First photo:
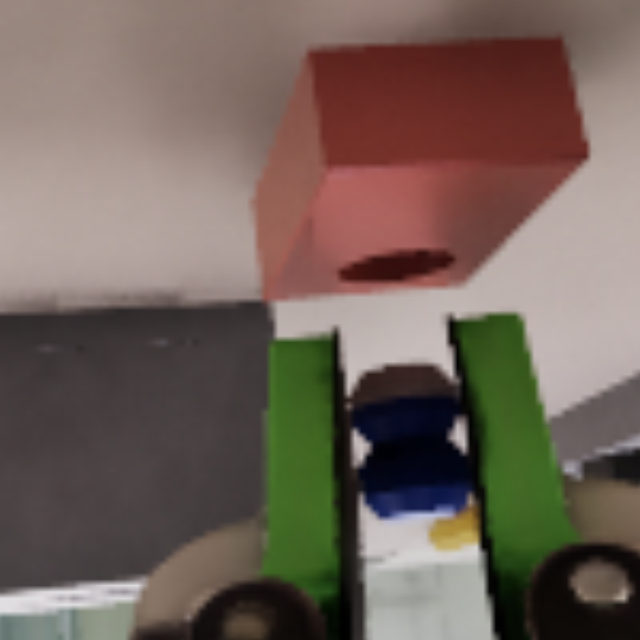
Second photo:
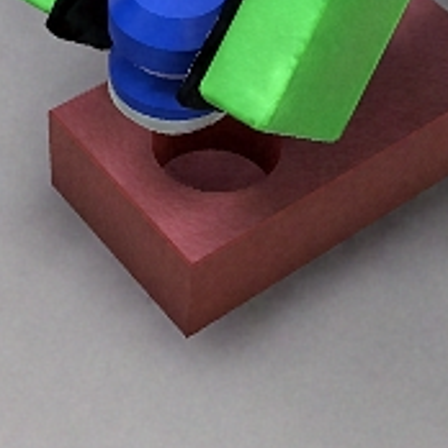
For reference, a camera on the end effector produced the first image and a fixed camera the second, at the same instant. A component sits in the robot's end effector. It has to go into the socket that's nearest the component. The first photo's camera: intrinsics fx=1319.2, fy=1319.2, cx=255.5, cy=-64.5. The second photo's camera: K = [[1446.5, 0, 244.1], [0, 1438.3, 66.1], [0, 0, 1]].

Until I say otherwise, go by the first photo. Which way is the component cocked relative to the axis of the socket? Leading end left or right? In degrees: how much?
0°

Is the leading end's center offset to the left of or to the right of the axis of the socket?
left

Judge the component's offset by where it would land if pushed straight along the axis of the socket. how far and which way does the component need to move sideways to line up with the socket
1.5 mm right

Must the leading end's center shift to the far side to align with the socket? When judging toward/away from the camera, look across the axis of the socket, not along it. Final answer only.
no

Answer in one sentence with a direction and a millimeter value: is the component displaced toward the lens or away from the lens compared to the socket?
It is displaced 6.1 mm away from the lens.
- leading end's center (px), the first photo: (399, 370)
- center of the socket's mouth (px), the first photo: (396, 267)
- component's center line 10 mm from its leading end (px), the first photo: (413, 459)
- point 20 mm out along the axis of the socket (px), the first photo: (424, 445)
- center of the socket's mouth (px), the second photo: (216, 141)
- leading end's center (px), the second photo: (173, 99)
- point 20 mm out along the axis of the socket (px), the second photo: (227, 9)
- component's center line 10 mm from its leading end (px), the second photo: (176, 29)
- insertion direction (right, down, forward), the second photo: [-0.06, 0.69, 0.72]
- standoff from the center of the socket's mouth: 10.7 mm
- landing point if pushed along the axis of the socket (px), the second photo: (170, 167)
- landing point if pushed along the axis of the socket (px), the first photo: (385, 281)

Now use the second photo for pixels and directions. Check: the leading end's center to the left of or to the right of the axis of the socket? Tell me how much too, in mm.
4.8 mm left

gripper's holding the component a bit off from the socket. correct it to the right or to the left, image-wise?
to the right

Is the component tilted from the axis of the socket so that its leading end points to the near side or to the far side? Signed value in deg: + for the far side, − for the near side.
0

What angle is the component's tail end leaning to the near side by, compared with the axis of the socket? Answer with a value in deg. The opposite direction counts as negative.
0
